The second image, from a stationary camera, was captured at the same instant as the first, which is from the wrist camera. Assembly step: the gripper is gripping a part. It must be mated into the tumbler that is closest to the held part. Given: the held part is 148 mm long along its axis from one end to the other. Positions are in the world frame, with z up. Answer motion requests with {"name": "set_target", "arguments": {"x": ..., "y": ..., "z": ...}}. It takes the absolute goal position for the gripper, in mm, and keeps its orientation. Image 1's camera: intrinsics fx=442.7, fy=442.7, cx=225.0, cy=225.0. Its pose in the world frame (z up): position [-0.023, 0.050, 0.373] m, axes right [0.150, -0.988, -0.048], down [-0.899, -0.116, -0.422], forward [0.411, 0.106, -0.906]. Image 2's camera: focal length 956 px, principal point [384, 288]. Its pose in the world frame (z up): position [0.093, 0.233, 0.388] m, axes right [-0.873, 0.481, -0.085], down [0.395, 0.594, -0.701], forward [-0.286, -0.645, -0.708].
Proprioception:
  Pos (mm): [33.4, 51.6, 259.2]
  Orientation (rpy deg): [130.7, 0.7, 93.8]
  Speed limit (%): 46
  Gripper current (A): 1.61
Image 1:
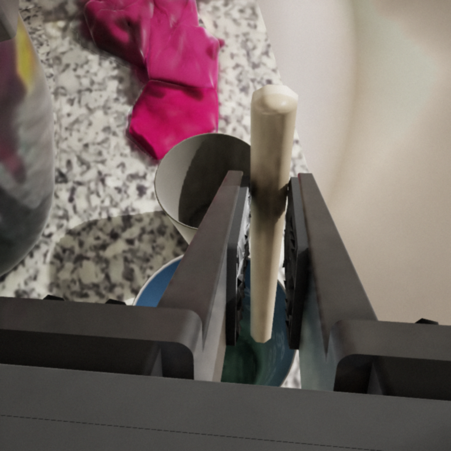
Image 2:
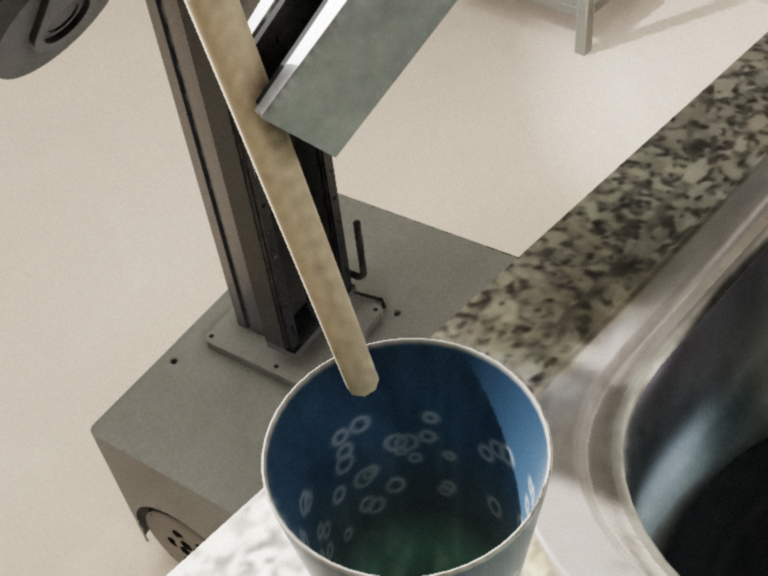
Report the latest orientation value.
[130.7, 0.7, 93.8]

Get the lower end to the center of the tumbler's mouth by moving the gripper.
{"name": "set_target", "arguments": {"x": 32.5, "y": 77.1, "z": 253.9}}
